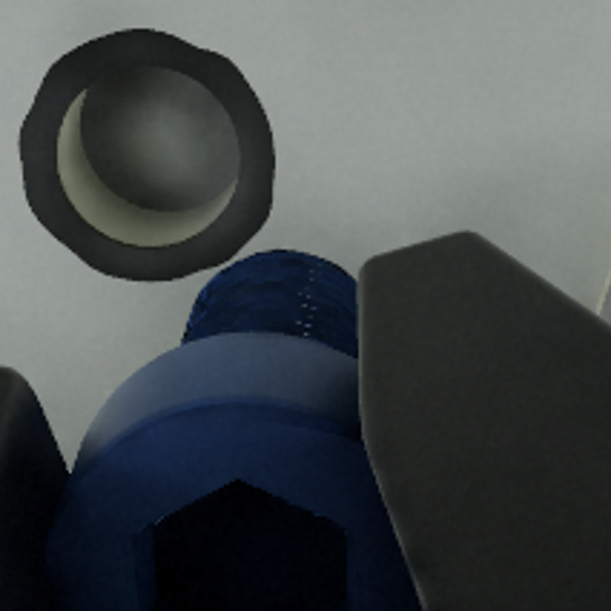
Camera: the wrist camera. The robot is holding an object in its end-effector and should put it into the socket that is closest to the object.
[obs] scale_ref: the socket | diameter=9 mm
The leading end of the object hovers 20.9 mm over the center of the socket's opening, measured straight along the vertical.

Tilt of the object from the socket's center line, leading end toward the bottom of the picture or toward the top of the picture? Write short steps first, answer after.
Leading end at (283, 341)
20 mm back along its center line: (257, 505)
If it were straight, that would be at (251, 482)
The difference has a component of 23.0 px toward the bottom of the picture
At about 28.15 px/mm, that's 23.0 / 28.15 = 0.8 mm
Its tail end leans asin(0.8 / 20) = 2° that way, so its leading end points toward the top of the picture
Final answer: up
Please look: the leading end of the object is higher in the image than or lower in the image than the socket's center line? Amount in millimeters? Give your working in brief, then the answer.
Leading end at (283, 341), socket at (147, 158)
Gap along the axis ≈ 20.9 mm
Pushed straight in, it lands at (306, 238)
Its miss has a component of 78.0 px toward the bottom of the picture
Scale that way ≈ 20.01 px/mm
Offset = 78.0 / 20.01 = 3.9 mm
Final answer: 3.9 mm lower
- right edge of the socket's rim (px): (240, 159)
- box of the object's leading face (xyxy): [185, 245, 382, 435]
